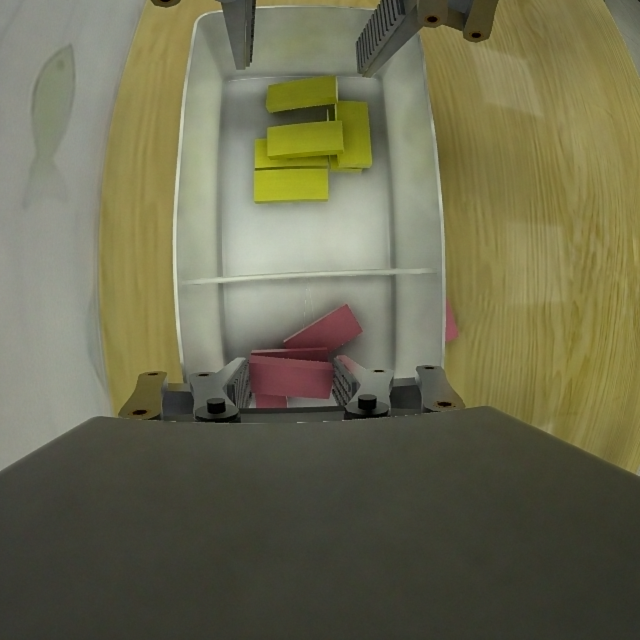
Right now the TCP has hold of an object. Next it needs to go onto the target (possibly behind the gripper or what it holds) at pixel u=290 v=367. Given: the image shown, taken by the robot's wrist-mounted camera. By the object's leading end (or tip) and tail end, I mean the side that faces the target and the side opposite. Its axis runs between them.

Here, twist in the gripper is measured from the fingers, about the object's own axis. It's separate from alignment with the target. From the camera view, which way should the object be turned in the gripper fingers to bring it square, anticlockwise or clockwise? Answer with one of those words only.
anticlockwise

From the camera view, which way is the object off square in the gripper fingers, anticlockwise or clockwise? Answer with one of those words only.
clockwise

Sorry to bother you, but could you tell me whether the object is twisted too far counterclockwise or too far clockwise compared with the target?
Clockwise

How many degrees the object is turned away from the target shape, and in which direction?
9° clockwise

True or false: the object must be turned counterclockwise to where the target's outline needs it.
True

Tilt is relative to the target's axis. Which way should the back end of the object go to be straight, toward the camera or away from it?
Toward the camera, by 18°.

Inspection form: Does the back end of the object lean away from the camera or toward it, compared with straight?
The back end leans 18° away from the camera.

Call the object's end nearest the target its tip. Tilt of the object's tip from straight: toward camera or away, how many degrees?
Toward, 18°
